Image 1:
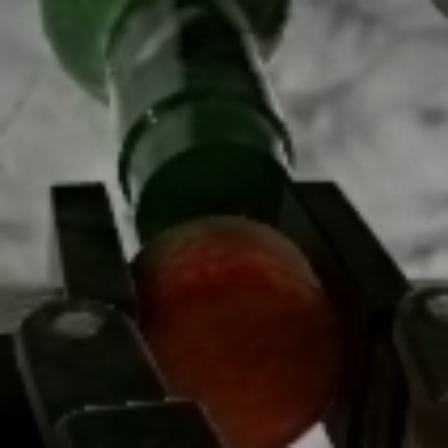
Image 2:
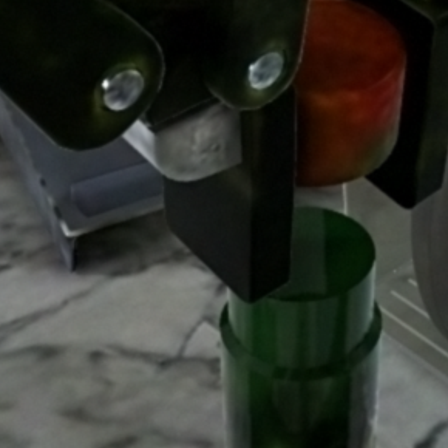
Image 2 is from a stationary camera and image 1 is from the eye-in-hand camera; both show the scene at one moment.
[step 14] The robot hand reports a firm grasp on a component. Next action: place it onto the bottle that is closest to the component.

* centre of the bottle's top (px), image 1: (218, 216)
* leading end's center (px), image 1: (213, 312)
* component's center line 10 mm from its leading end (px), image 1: (229, 351)
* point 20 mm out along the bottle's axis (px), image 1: (238, 300)
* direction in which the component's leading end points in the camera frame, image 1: [-0.05, -0.39, 0.92]
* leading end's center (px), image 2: (309, 126)
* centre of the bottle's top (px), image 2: (301, 251)
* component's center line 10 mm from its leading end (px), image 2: (311, 72)
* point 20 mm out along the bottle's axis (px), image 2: (299, 140)
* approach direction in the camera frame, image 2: [-0.03, 0.88, 0.48]
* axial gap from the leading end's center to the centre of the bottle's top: 20 mm
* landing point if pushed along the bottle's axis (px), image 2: (309, 238)
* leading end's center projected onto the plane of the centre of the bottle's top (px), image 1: (195, 226)
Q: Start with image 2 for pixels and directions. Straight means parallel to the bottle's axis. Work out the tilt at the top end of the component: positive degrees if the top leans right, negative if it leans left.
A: +2°
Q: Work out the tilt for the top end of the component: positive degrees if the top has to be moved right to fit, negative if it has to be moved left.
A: -2°
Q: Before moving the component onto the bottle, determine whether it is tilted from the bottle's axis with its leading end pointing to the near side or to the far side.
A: far side
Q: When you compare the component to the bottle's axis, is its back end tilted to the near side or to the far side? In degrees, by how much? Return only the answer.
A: near side, 8 deg
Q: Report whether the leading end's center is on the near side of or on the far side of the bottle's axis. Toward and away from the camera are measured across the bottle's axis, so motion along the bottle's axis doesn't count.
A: far side
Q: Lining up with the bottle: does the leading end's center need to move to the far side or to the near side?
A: near side
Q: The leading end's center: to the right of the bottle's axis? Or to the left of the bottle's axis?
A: right
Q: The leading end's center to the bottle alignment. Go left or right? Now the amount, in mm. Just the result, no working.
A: left, 1 mm
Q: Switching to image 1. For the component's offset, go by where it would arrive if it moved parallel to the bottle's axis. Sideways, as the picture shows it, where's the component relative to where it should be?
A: Too far left
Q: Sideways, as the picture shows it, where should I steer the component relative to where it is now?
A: Further right
